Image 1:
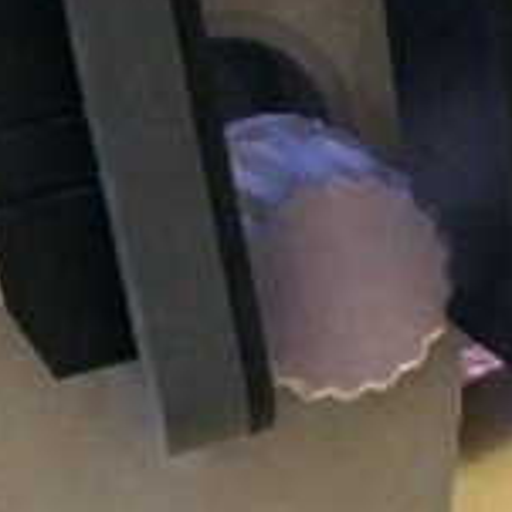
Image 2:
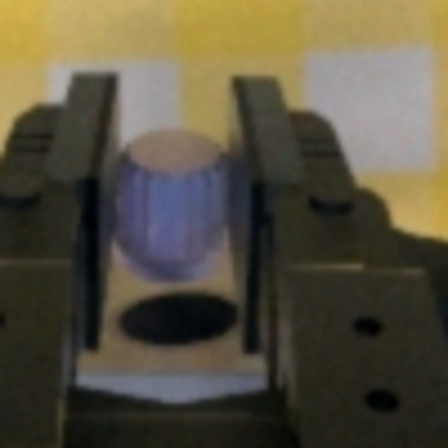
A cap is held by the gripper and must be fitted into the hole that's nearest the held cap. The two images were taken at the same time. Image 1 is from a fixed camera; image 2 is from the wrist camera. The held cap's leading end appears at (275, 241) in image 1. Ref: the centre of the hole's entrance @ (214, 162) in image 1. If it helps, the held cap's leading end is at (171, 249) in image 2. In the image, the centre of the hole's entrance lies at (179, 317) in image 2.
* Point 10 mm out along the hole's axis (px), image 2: (175, 250)
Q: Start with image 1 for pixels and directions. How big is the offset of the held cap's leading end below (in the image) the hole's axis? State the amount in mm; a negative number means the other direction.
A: 3
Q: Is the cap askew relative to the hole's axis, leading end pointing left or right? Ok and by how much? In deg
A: Right, 6 degrees
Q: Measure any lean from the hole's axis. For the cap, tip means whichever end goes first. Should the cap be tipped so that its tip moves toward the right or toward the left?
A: Its tip should move toward the left.
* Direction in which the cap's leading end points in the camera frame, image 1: [-0.29, -0.29, 0.91]
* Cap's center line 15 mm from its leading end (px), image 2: (173, 158)
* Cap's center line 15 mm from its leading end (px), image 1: (339, 280)
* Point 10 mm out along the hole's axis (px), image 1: (267, 211)
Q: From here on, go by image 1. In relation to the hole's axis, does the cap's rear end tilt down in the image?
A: No
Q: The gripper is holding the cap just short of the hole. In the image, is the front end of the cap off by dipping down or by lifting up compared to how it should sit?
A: down
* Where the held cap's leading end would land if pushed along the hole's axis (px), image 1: (227, 195)
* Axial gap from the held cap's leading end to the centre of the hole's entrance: 9 mm
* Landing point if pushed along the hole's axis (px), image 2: (175, 310)
